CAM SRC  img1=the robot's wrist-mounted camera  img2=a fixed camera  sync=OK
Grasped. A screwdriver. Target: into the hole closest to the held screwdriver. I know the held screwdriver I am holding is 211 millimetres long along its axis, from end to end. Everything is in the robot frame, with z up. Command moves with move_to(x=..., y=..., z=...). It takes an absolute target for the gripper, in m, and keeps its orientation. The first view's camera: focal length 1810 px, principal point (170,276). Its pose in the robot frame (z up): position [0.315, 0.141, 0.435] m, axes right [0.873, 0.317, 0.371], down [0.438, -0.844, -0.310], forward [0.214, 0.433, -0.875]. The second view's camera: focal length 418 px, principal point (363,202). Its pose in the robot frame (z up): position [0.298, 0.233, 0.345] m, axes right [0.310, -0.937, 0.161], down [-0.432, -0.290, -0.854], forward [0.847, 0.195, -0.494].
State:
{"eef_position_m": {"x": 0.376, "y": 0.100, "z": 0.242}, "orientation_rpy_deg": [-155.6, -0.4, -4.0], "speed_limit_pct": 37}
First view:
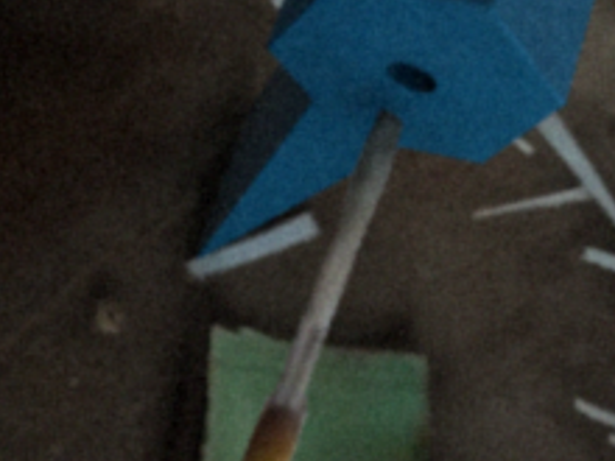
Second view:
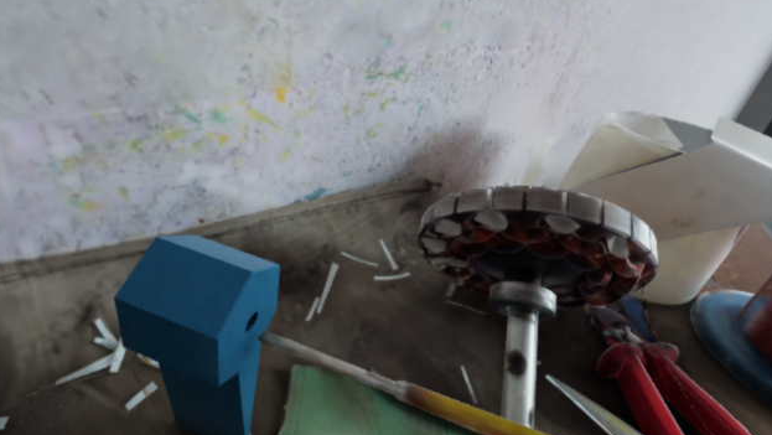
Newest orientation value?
[-155.6, -0.4, -4.0]
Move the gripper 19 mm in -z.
move_to(x=0.376, y=0.100, z=0.223)
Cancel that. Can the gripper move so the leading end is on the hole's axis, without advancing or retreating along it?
move_to(x=0.375, y=0.100, z=0.248)
